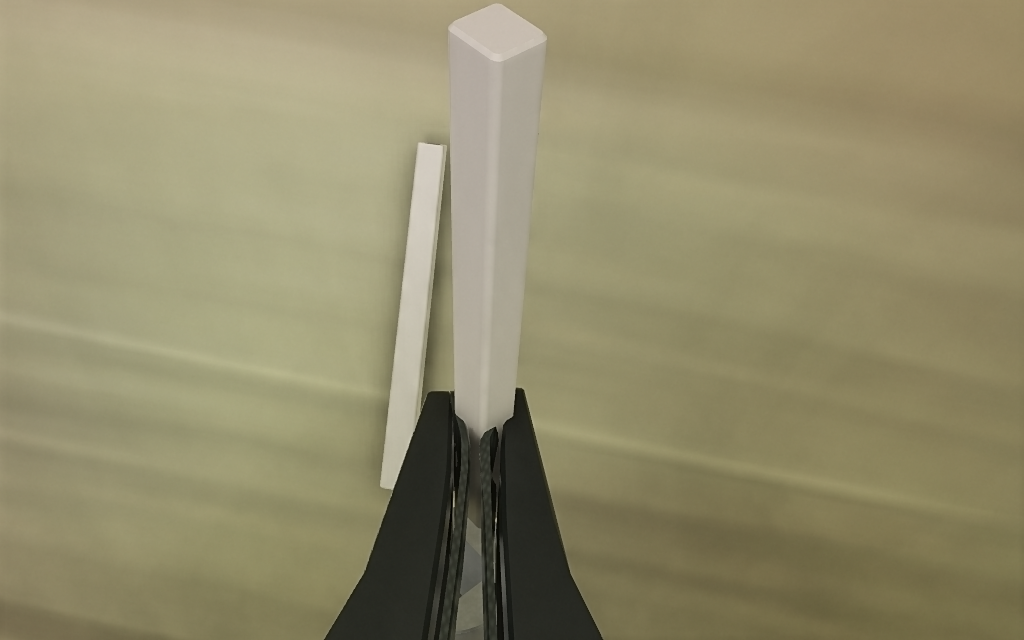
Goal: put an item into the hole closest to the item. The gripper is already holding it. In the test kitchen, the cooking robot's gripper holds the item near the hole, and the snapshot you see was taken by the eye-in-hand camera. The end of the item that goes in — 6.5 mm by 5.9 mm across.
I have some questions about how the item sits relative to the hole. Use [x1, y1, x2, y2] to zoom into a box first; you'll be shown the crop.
[250, 270, 620, 640]
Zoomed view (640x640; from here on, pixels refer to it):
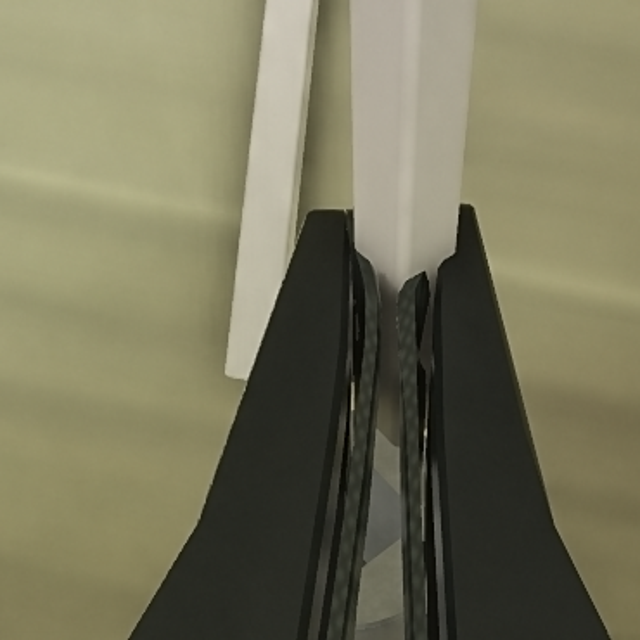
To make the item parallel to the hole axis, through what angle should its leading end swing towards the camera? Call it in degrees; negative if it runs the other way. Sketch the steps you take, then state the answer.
If it were straight, the item would be seen about 33° from end-on
It's seen about 30° from end-on
Its tail end leans 33 - 30 = 3° towards the camera, so its leading end points away from the camera
=> +3
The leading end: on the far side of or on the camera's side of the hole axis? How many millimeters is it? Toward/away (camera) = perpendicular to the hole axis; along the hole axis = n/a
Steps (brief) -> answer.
Leading end at (398, 411), hole at (346, 512)
Gap along the axis ≈ 28.8 mm
Pushed straight in, it lands at (391, 566)
Its miss has a component of 53.3 px towards the camera
Scale that way ≈ 8.63 px/mm
Offset = 53.3 / 8.63 = 6.2 mm
=> 6.2 mm to the camera's side
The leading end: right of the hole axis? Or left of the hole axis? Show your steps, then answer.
Leading end at (398, 411), hole at (346, 512)
Gap along the axis ≈ 28.8 mm
Pushed straight in, it lands at (391, 566)
Its miss has a component of 46.5 px right
Scale that way ≈ 9.54 px/mm
Offset = 46.5 / 9.54 = 4.9 mm
=> right
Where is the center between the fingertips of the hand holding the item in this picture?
(401, 266)
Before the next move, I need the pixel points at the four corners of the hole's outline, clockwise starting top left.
(269, 504), (352, 445), (423, 520), (340, 584)
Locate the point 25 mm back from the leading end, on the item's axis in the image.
(404, 251)
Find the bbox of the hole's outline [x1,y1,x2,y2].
[269, 445, 423, 584]
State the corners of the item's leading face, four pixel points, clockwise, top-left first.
(353, 405), (400, 371), (444, 416), (397, 452)
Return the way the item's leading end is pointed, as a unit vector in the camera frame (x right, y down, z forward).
[-0.04, 0.66, 0.75]
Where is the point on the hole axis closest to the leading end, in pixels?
(347, 354)
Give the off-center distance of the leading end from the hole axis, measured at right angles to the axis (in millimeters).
7.9
